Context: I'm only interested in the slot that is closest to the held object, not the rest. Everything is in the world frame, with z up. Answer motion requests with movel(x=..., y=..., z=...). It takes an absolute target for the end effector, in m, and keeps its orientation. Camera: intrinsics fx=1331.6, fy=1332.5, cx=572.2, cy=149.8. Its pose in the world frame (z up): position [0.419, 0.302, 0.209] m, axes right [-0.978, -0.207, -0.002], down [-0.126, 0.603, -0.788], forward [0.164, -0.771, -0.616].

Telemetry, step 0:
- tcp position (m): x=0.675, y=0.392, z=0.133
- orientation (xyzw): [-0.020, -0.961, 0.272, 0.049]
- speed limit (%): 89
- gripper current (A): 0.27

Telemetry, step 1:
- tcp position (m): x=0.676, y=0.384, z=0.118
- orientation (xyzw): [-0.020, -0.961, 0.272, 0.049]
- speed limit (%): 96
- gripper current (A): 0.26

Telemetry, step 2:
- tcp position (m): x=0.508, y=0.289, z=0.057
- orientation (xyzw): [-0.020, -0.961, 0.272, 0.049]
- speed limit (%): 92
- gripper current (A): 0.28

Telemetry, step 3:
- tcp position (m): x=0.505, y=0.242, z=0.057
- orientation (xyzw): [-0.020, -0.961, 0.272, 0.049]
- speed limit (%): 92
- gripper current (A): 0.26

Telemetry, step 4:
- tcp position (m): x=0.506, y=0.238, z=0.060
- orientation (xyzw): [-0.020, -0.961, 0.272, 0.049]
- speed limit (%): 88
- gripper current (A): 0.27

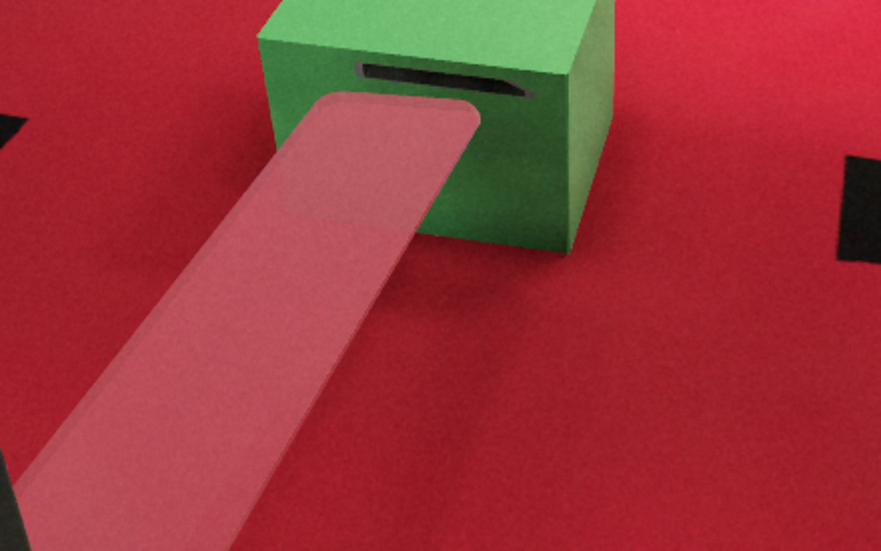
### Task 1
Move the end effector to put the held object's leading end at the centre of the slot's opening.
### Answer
movel(x=0.502, y=0.224, z=0.056)
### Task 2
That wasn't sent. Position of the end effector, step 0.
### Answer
x=0.675, y=0.392, z=0.133
